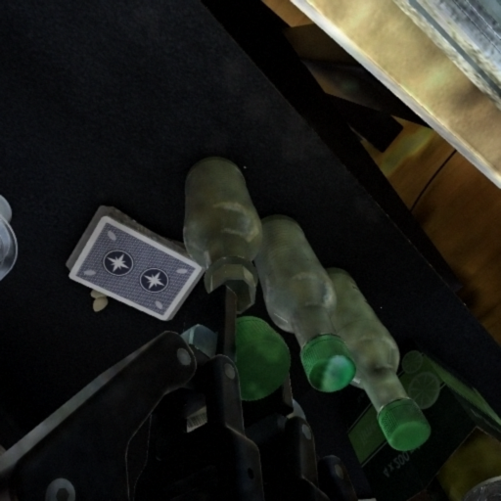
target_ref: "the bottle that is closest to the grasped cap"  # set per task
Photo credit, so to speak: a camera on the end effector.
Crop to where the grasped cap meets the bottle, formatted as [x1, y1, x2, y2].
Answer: [160, 250, 320, 410]
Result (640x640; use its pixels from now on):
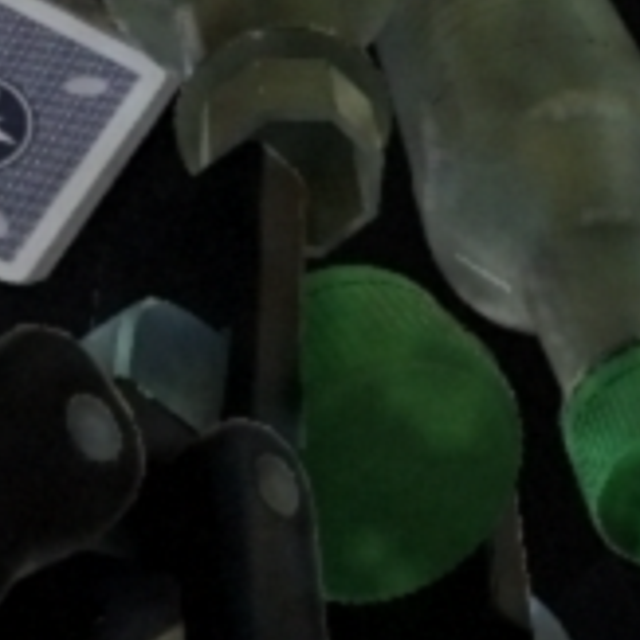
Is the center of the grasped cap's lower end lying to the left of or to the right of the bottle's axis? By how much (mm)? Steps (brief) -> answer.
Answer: Leading end at [330, 392], bottle at [294, 183]
Gap along the axis ≈ 36.8 mm
Pushed straight on, it lands at [293, 183]
Its miss has a component of 0.1 px left
Scale that way ≈ 8.84 px/mm
Offset = 0.1 / 8.84 = 0.0 mm
Answer: 0.0 mm
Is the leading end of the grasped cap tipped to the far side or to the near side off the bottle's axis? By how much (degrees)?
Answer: Far side, 7°
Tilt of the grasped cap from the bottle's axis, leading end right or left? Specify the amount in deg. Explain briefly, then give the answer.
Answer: Leading end at [330, 392]
10 mm back along its center line: [369, 445]
If it were straight, that would be at [342, 464]
The difference has a component of 29.8 px right
At about 11.24 px/mm, that's 29.8 / 11.24 = 2.7 mm
Its back end leans asin(2.7 / 10) = 16° that way, so its leading end points left
Answer: Left, 16°
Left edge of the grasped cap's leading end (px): [198, 437]
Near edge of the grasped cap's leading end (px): [304, 273]
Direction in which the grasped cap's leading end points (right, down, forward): [-0.37, -0.28, 0.89]
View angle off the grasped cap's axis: 36°
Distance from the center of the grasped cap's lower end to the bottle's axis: 0.1 mm
